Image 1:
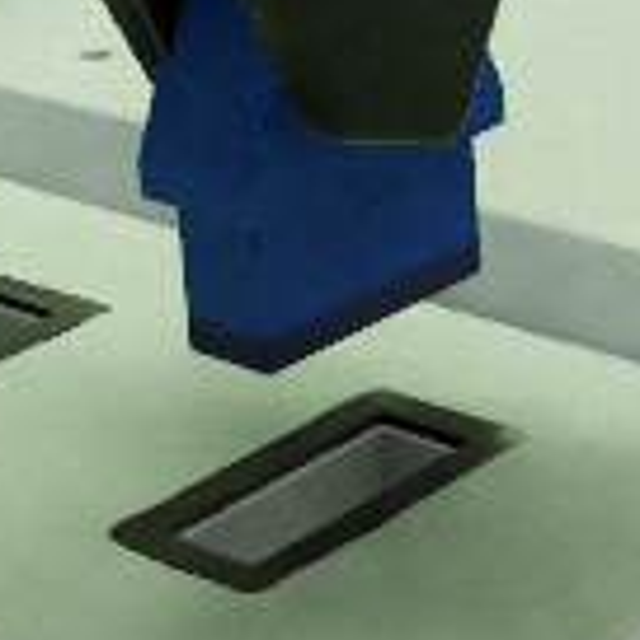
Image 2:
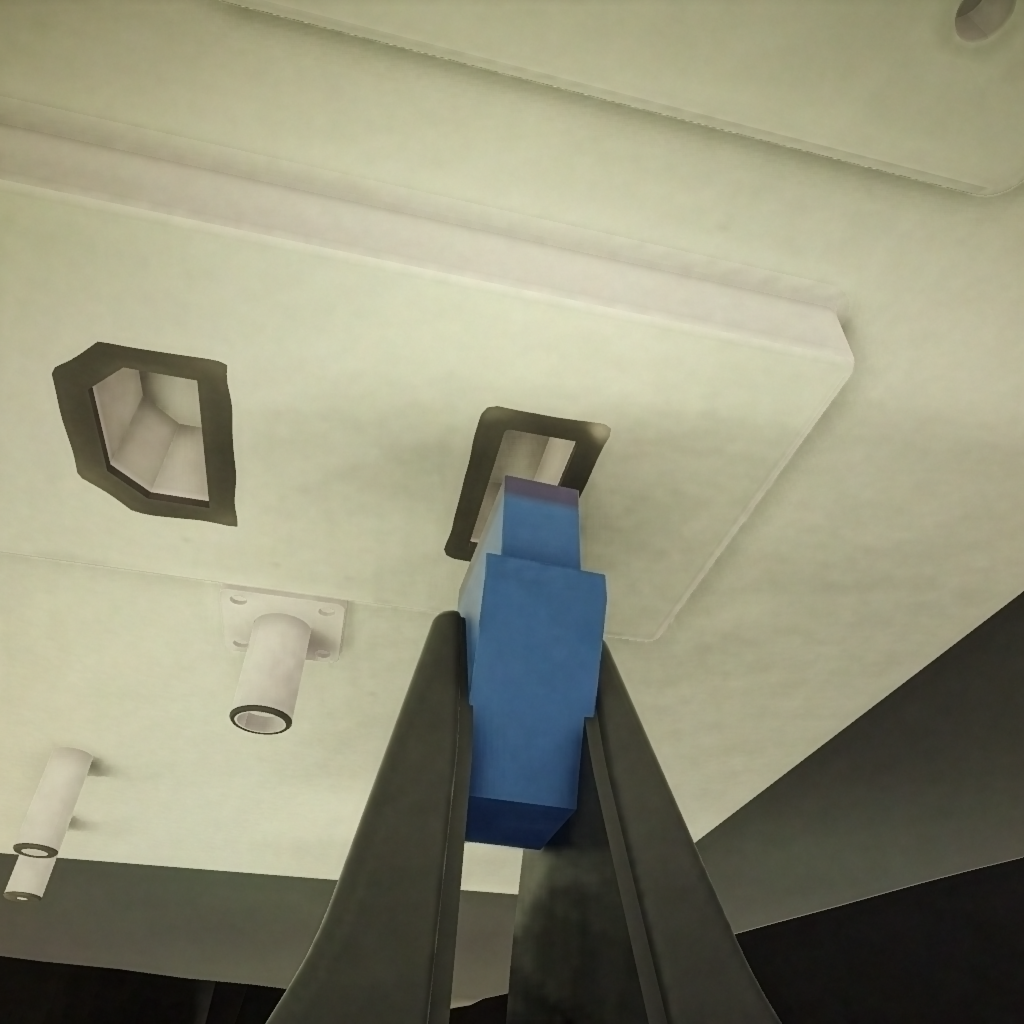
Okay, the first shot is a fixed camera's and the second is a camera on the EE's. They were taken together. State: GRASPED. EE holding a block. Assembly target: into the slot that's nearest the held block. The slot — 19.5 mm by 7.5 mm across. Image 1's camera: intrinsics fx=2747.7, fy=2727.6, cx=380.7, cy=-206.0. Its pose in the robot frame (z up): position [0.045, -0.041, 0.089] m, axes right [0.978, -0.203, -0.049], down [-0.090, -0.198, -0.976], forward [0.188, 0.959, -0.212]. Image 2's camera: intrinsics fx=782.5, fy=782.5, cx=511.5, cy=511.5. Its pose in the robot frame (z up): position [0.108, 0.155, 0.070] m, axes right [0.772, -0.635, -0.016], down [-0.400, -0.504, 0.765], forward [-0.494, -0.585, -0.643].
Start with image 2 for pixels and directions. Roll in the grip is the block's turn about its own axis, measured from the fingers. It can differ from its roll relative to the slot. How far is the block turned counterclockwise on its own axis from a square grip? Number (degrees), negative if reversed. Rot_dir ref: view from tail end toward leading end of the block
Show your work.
Across its leading end, its midline runs from (479, 537) to (547, 550)
Square in the fingers, that would run from (479, 538) to (547, 550)
So it's rolled about 2° clockwise
=> -2
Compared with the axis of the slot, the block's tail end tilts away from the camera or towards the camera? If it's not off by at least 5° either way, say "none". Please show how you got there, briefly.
If it were straight, the block would be seen about 52° from end-on
It's seen about 53° from end-on
Its tail end leans 53 - 52 = 1° away from the camera, so its leading end points towards the camera
=> none
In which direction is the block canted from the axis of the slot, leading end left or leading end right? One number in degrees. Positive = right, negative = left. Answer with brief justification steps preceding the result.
Leading end at (513, 544)
20 mm back along its center line: (506, 749)
If it were straight, that would be at (510, 748)
The difference has a component of 4.0 px left
At about 12.86 px/mm, that's 4.0 / 12.86 = 0.3 mm
Its tail end leans asin(0.3 / 20) = 1° that way, so its leading end points right
=> 1
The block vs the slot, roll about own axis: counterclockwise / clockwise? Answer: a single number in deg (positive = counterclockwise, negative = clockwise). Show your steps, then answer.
Across its leading end, its midline runs from (479, 537) to (547, 550)
Matched to the slot, that would run from (479, 538) to (547, 550)
So it's rolled about 2° clockwise
=> -2
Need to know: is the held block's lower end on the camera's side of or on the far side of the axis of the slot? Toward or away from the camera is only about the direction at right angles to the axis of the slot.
camera's side
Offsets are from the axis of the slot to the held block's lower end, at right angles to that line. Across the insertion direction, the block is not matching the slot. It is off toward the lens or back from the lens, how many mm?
Toward the lens, 4.2 mm.
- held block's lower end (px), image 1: (339, 309)
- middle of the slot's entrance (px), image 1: (320, 483)
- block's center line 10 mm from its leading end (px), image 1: (327, 151)
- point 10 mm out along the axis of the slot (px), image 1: (310, 325)
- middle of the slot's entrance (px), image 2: (518, 499)
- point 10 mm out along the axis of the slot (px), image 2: (517, 576)
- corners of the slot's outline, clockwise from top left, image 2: (505, 428), (580, 441), (530, 557), (466, 547)
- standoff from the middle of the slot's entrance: 9.3 mm
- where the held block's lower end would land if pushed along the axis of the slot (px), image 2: (515, 472)
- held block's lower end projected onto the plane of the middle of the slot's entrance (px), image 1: (347, 453)
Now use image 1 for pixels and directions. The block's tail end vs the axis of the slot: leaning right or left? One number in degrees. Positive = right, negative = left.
-1
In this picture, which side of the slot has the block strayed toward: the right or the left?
It has strayed toward the right.
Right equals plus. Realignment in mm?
-1.7 mm
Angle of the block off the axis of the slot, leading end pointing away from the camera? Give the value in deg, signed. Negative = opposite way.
0
